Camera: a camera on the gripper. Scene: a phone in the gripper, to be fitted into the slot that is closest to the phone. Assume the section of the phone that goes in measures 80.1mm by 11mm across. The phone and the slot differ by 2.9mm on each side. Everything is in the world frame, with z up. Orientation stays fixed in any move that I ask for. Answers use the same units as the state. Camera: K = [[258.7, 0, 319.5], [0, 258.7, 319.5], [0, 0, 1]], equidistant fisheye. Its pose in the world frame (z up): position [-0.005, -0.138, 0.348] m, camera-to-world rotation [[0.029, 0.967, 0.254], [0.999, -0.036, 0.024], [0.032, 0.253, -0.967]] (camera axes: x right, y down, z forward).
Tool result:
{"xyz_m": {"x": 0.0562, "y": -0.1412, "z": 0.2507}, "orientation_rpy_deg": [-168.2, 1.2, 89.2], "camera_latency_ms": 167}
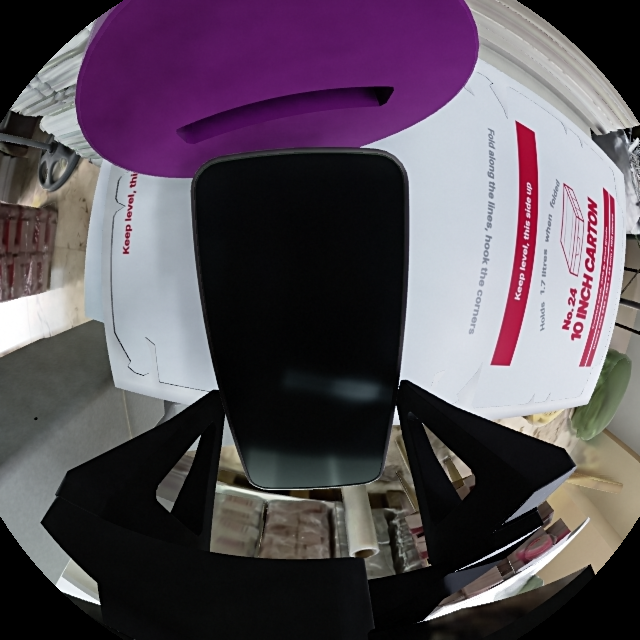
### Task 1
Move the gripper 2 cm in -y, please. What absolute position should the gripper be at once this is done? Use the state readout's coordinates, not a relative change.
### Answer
{"x": 0.0562, "y": -0.1612, "z": 0.2507}

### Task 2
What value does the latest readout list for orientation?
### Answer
[-168.2, 1.2, 89.2]

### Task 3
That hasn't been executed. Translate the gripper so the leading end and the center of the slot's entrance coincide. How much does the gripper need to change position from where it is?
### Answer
{"x": -0.0211, "y": -0.0045, "z": -0.0017}
